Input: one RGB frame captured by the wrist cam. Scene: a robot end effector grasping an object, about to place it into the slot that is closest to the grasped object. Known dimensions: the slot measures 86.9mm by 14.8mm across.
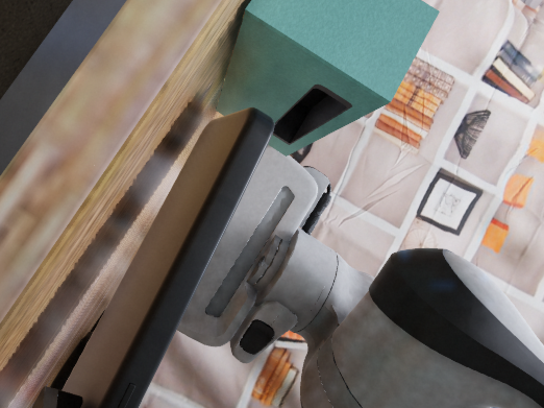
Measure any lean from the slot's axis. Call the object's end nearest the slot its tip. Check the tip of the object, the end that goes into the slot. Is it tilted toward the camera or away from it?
Toward the camera

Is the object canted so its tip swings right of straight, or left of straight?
Left

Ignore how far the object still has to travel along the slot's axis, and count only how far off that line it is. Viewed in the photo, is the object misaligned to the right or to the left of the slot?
Left
